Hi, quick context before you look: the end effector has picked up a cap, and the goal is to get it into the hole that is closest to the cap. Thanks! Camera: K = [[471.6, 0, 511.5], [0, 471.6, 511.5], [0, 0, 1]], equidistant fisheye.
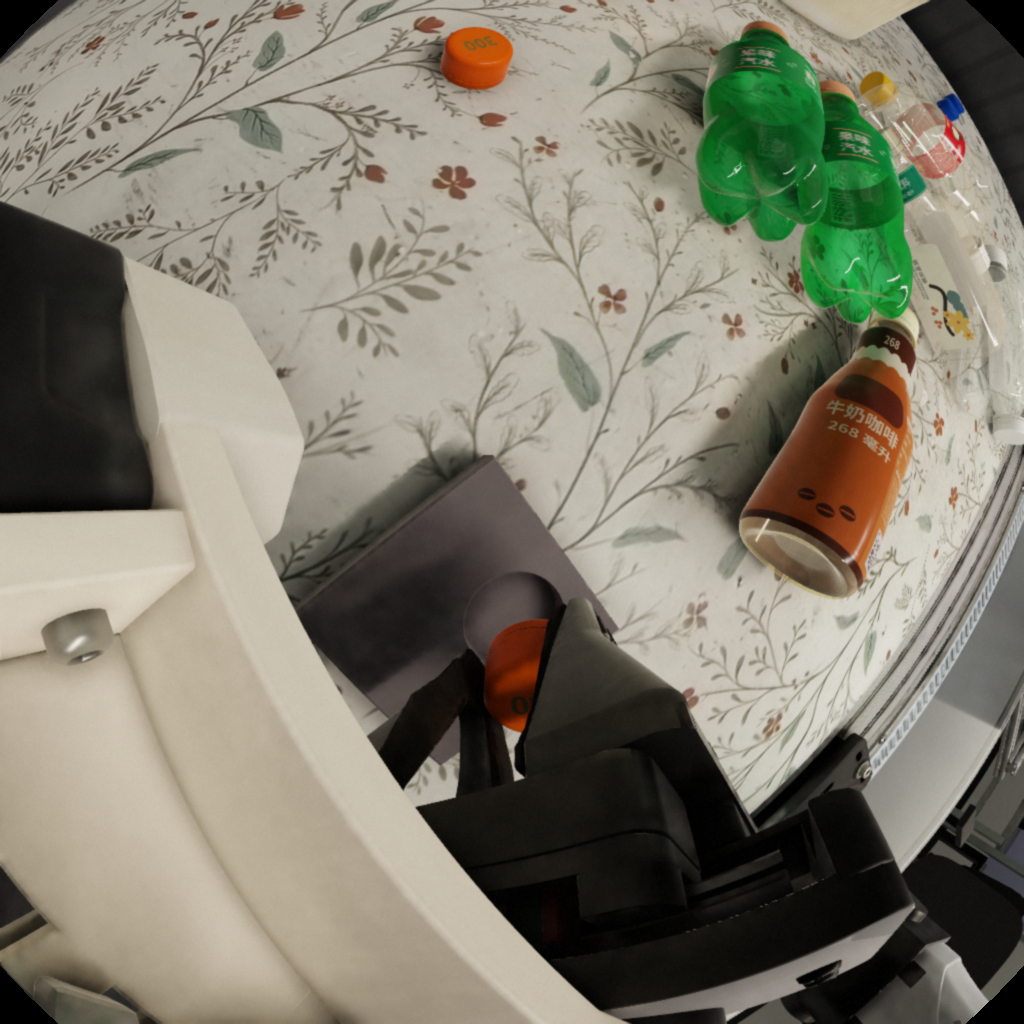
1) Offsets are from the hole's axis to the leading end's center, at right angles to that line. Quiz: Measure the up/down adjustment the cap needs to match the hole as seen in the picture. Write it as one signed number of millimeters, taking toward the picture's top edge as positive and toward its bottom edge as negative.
+2 mm

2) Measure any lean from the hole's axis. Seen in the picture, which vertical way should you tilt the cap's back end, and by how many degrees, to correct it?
Up, 16°

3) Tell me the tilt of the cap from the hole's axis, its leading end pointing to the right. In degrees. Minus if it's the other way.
14

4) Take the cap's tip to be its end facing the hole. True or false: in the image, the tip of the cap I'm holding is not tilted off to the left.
True

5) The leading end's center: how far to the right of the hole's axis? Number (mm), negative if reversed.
0

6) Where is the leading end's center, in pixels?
[538, 660]

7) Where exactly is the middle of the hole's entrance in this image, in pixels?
[515, 622]

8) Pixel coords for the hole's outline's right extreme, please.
[565, 617]

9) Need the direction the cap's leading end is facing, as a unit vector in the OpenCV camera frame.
[0.03, -0.39, 0.92]

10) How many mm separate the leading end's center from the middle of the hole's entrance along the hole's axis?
27 mm

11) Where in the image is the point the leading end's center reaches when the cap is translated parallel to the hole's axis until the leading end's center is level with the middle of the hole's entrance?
[516, 627]
